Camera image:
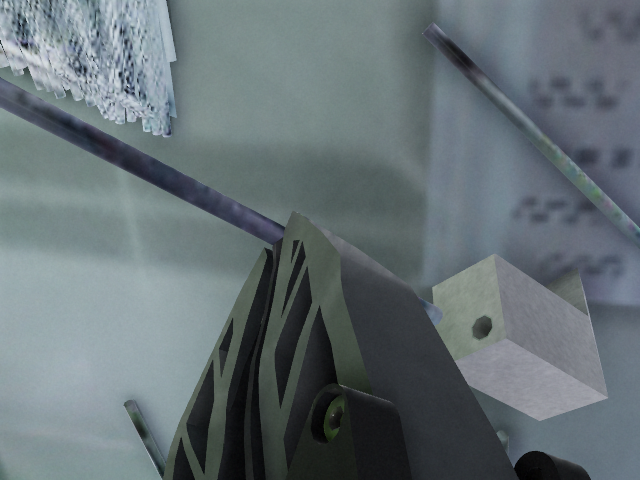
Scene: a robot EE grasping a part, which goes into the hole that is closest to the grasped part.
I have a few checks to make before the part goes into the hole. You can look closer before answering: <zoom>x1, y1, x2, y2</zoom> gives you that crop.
<zoom>400, 300, 500, 400</zoom>
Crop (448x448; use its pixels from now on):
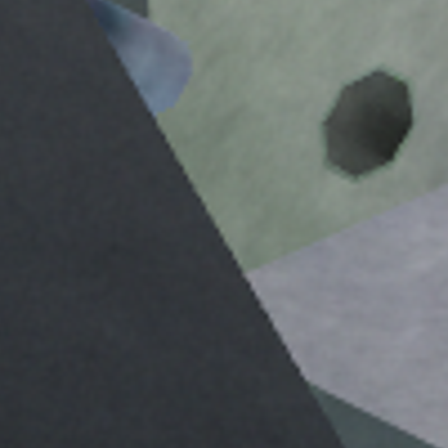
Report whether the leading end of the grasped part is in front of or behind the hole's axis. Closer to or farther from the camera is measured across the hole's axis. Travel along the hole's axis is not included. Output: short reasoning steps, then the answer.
Leading end at [160, 75], hole at [367, 123]
Gap along the axis ≈ 16.6 mm
Pushed straight in, it lands at [364, 190]
Its miss has a component of 29.9 px toward the viewer
Scale that way ≈ 13.27 px/mm
Offset = 29.9 / 13.27 = 2.3 mm
Answer: In front
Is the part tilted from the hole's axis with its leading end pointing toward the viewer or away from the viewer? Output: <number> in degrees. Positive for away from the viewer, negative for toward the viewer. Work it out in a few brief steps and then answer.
If it were straight, the part would be seen about 49° from end-on
It's seen about 53° from end-on
Its back end leans 53 - 49 = 4° away from the viewer, so its leading end points toward the viewer
Answer: -4
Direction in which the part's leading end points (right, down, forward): [0.80, 0.42, 0.43]
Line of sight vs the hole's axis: 46°
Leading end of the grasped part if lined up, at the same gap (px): [166, 6]
